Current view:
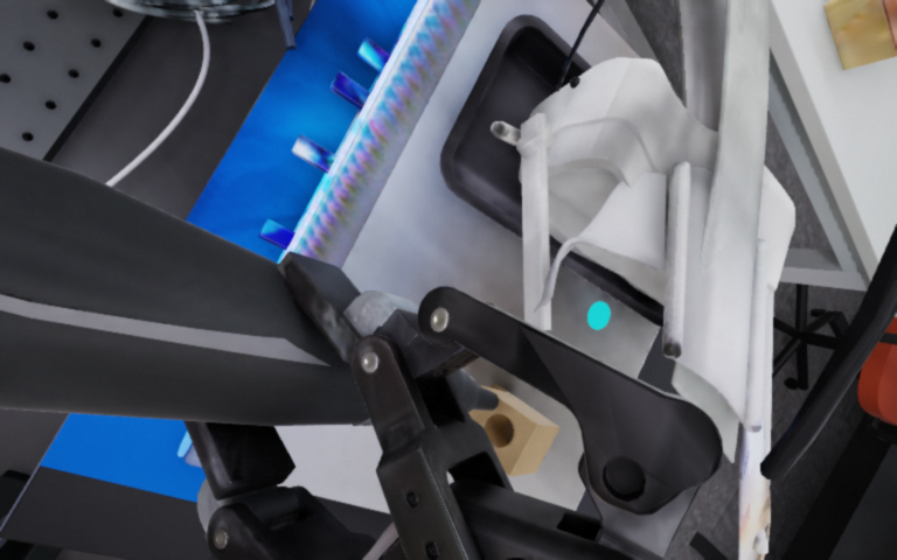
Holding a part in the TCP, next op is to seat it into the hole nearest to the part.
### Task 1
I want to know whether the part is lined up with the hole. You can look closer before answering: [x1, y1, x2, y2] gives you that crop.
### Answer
[440, 340, 570, 470]
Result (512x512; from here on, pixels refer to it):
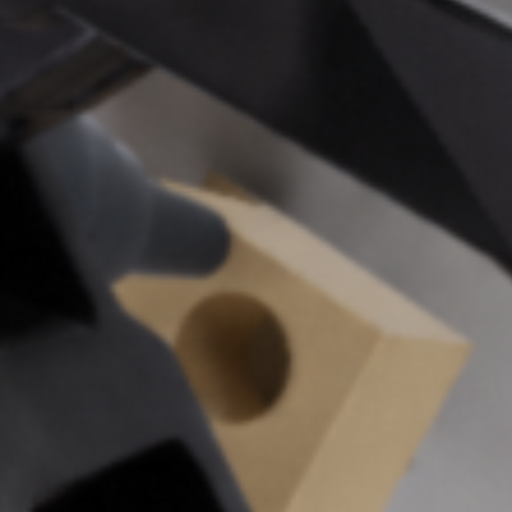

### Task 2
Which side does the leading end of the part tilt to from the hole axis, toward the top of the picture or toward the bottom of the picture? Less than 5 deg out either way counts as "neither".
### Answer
neither

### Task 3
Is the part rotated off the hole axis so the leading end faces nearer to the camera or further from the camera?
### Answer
Nearer

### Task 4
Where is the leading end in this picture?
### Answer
[198, 241]

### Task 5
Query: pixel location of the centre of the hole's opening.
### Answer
[230, 357]

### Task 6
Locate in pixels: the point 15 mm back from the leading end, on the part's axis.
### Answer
[143, 228]

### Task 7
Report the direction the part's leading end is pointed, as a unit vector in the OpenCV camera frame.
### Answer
[0.56, 0.34, 0.76]

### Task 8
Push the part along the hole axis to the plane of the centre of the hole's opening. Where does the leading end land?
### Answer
[243, 250]

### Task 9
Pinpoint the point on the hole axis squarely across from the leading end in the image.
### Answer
[184, 353]
